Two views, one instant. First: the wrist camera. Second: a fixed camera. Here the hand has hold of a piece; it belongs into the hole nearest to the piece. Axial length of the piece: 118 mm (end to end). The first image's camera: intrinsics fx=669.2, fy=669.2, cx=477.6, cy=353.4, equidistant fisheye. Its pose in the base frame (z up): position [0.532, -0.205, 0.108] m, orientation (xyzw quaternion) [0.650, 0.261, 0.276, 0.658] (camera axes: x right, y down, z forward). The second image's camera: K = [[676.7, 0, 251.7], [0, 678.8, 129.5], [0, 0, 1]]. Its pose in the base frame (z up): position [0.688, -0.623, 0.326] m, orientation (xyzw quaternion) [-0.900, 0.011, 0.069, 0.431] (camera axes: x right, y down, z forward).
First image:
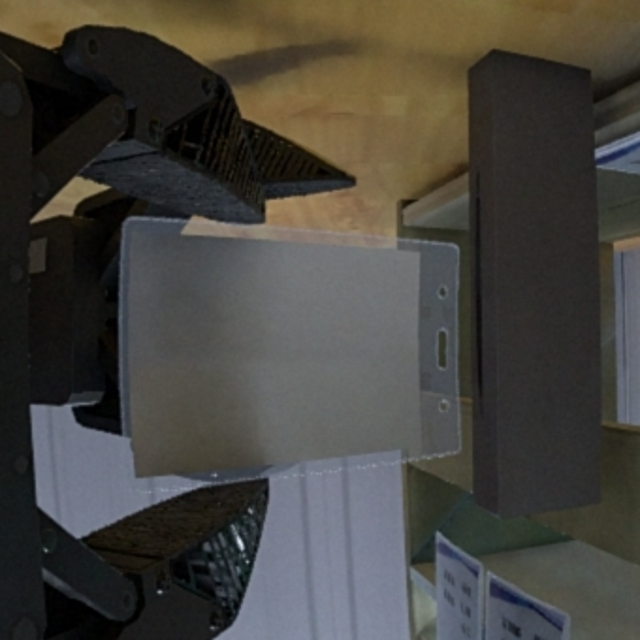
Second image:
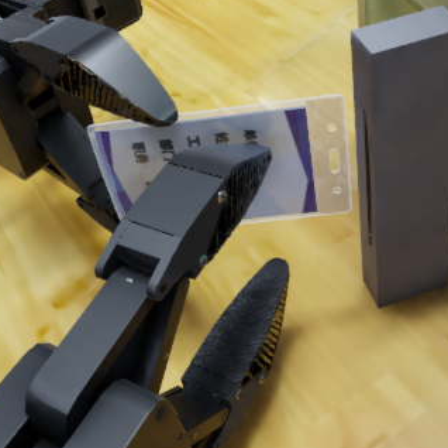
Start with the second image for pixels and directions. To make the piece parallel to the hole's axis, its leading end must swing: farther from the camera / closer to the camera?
farther
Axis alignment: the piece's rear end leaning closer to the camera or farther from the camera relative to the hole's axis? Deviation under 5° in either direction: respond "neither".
farther
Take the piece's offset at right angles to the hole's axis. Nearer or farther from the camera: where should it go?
farther
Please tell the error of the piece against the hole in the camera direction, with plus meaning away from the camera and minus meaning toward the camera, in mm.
-12.7 mm
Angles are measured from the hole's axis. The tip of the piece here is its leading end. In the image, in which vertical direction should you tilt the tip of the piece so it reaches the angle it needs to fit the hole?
Up
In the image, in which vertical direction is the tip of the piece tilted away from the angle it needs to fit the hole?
Down
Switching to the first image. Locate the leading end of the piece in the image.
(458, 349)
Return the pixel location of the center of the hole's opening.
(478, 294)
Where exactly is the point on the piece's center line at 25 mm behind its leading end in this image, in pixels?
(401, 350)
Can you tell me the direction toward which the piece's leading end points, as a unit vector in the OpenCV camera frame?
[0.75, -0.02, 0.66]
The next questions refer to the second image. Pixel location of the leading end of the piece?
(348, 158)
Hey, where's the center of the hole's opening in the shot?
(368, 185)
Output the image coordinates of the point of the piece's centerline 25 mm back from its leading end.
(296, 164)
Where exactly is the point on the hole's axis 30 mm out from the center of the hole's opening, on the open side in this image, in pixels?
(311, 203)
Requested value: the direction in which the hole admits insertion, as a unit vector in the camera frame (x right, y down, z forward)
[0.95, -0.28, 0.14]
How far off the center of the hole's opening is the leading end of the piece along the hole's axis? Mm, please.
8.8 mm
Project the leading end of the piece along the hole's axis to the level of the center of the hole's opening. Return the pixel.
(366, 152)
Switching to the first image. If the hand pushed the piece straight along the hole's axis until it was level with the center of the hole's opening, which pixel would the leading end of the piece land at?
(481, 348)
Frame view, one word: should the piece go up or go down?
up
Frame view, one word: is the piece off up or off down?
down
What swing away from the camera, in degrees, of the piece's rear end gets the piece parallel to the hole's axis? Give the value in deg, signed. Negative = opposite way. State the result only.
16
